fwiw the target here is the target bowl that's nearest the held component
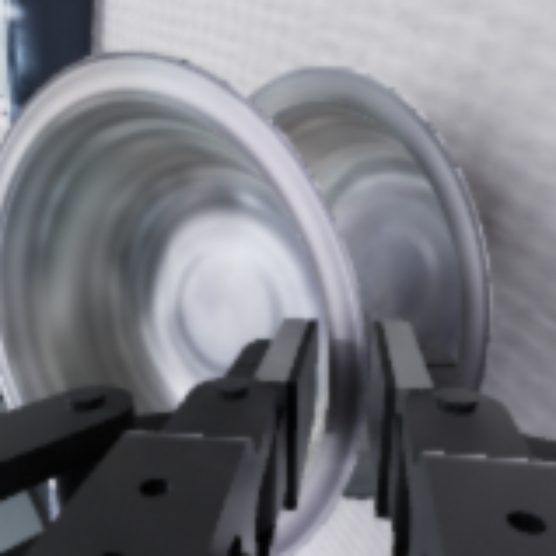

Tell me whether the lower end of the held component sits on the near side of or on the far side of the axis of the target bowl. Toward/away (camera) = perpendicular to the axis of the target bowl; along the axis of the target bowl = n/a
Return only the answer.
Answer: Far side
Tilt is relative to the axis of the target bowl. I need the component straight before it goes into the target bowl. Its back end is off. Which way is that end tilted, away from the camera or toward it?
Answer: Toward the camera.
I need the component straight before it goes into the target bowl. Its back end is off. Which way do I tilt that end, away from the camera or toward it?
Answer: Away from the camera.
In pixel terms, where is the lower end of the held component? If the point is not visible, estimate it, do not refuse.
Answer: (227, 314)
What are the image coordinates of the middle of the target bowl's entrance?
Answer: (297, 299)
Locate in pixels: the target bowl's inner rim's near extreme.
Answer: (460, 267)
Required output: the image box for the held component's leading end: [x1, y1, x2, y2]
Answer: [148, 199, 326, 419]
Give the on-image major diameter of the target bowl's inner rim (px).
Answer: 384
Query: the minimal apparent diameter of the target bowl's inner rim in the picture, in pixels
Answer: 254
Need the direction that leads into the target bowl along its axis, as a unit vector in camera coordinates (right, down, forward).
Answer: [0.82, -0.22, 0.53]
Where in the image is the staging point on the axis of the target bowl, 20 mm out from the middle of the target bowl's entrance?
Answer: (247, 309)
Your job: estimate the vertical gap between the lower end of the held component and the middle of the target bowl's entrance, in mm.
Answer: 19.9
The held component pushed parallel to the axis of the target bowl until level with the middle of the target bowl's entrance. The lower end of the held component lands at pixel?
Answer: (276, 304)
